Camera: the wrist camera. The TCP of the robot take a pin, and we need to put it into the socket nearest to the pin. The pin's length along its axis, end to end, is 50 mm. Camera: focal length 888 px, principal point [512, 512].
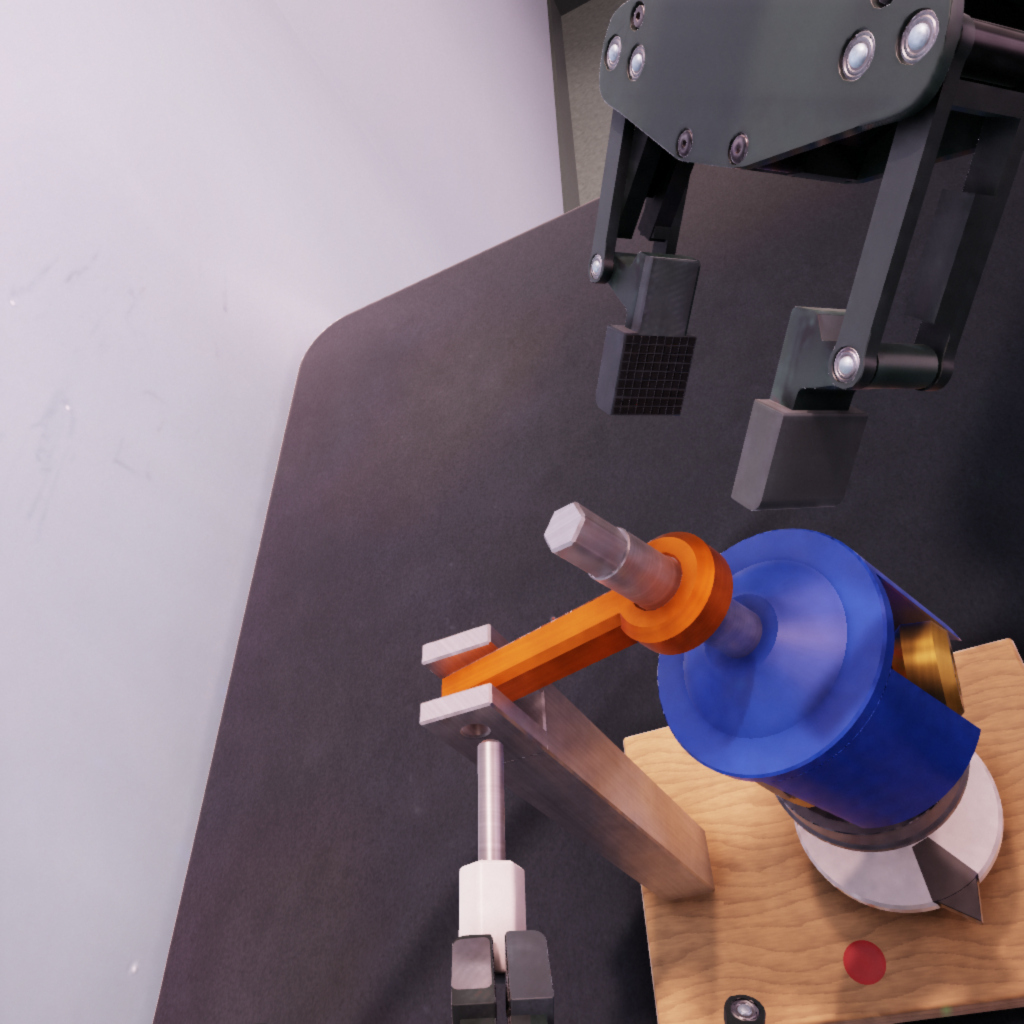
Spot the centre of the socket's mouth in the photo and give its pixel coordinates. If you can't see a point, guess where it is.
[475, 730]
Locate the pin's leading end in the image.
[490, 742]
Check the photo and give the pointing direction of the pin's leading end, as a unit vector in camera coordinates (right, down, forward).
[-0.03, -0.82, 0.58]
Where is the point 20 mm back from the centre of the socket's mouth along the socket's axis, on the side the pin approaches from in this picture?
[475, 811]
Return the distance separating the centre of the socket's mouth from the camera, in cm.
22.3 cm
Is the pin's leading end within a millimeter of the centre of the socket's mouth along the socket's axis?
No
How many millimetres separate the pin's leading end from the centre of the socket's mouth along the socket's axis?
5 mm
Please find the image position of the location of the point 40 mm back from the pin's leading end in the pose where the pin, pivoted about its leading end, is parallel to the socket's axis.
[492, 922]
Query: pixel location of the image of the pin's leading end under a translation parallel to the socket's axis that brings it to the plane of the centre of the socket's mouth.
[490, 722]
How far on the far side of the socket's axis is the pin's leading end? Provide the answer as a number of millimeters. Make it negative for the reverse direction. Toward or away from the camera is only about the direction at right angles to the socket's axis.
-4
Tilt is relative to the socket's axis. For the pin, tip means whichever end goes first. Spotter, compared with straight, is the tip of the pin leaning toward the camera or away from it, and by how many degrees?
Toward the camera, 4°
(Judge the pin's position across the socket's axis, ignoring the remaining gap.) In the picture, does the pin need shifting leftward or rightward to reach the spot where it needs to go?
It needs shifting leftward.
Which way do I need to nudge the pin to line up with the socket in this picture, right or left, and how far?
Left, 4 mm
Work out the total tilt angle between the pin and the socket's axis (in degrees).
4°
